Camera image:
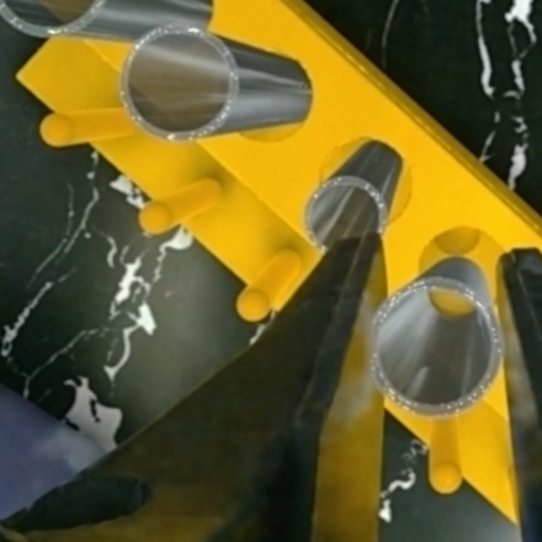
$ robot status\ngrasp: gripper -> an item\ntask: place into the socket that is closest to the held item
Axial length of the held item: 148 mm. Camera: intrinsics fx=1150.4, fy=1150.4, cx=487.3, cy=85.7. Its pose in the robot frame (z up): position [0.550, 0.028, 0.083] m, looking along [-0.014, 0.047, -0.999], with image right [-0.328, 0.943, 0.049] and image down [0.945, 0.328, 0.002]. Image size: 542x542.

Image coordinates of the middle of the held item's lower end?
(456, 287)

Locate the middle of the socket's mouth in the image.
(463, 272)

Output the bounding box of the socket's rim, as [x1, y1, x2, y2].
[417, 227, 509, 318]

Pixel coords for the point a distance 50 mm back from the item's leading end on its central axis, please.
(452, 298)

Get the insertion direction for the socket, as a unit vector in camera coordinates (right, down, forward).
[-0.05, 0.00, 1.00]

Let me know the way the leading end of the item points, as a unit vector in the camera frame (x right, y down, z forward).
[-0.01, 0.13, 0.99]

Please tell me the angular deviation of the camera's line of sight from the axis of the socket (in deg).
9.4°

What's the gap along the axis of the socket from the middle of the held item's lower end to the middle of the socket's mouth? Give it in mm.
Unclear when looking along the axis: roughly 0 to 12 mm. A look from the side would help.

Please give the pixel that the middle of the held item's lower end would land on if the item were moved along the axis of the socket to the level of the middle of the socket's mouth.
(456, 285)

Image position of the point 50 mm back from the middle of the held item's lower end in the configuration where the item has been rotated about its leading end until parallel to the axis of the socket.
(461, 332)

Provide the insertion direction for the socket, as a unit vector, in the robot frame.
[0.00, 0.00, -1.00]

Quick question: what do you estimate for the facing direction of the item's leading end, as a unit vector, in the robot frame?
[0.11, 0.08, -0.99]

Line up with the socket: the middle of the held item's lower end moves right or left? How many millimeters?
Right, 2 mm

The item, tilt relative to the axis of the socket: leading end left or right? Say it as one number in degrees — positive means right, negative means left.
+2.1

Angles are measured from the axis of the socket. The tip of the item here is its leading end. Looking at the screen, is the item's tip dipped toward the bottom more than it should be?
Yes

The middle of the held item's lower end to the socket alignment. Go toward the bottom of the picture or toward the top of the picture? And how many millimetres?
Up, 3 mm

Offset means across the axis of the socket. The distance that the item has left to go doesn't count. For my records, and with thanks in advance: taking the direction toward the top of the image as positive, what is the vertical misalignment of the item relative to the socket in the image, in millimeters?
-3 mm
